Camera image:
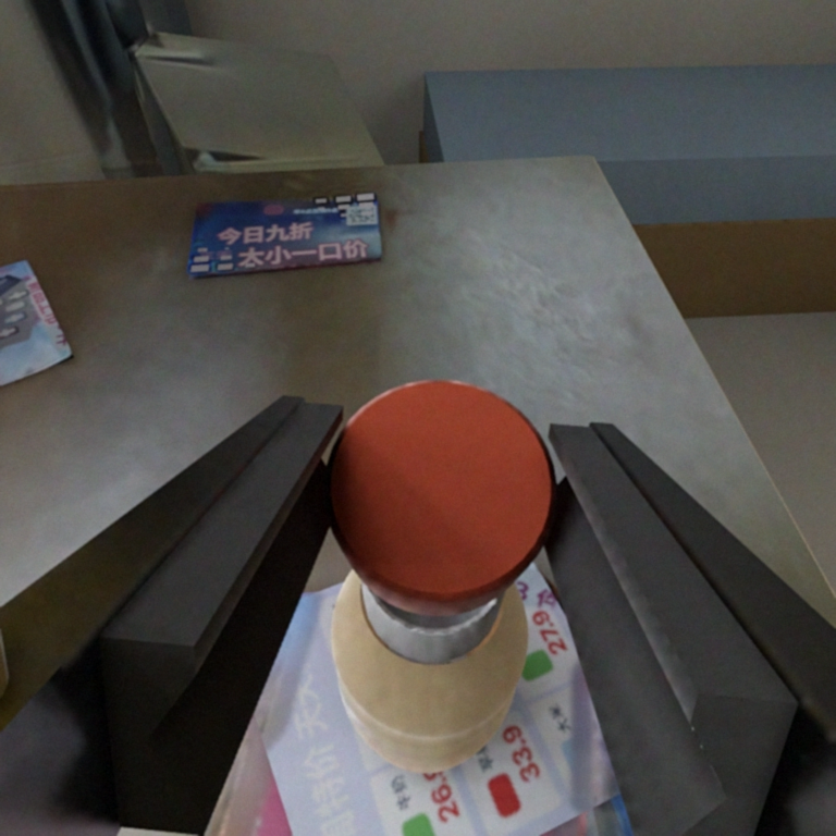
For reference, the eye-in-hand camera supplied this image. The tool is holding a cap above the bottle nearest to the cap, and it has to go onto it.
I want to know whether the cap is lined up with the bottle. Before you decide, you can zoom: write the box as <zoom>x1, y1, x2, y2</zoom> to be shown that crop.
<zoom>180, 380, 610, 810</zoom>
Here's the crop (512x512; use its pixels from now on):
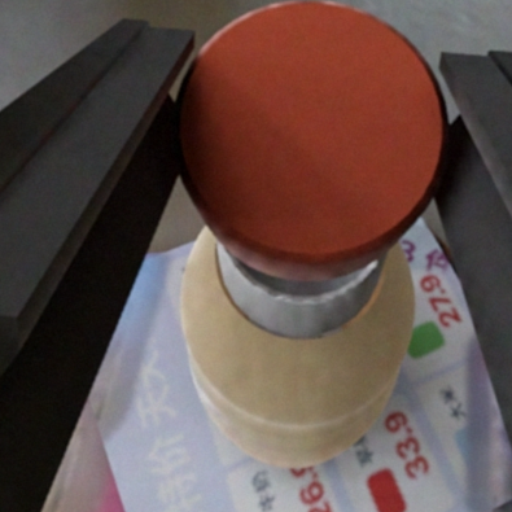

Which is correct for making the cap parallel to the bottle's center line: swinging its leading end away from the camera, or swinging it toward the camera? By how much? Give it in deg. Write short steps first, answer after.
Leading end at (307, 156)
20 mm back along its center line: (310, 118)
If it were straight, that would be at (312, 87)
The difference has a component of 28.6 px toward the camera
At about 5.77 px/mm, that's 28.6 / 5.77 = 5.0 mm
Its rear end leans asin(5.0 / 20) = 14° that way, so its leading end points away from the camera
Final answer: toward, 14°

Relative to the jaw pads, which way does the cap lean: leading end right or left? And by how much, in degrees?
right, 1°

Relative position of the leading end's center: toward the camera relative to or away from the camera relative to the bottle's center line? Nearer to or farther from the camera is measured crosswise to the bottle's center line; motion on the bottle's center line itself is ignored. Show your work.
Leading end at (307, 156), bottle at (303, 216)
Gap along the axis ≈ 27.7 mm
Pushed straight on, it lands at (301, 226)
Its miss has a component of 9.8 px toward the camera
Scale that way ≈ 4.67 px/mm
Offset = 9.8 / 4.67 = 2.1 mm
Final answer: toward

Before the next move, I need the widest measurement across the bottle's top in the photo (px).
178 px

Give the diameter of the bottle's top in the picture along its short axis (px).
166 px

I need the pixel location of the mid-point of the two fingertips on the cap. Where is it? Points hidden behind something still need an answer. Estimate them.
(312, 98)

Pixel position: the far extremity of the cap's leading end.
(315, 48)

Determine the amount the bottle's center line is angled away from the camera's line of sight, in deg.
25°

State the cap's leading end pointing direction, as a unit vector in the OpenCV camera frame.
[0.00, 0.42, 0.91]

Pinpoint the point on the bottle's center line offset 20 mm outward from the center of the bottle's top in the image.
(307, 168)

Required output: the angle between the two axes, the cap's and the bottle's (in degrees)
14°
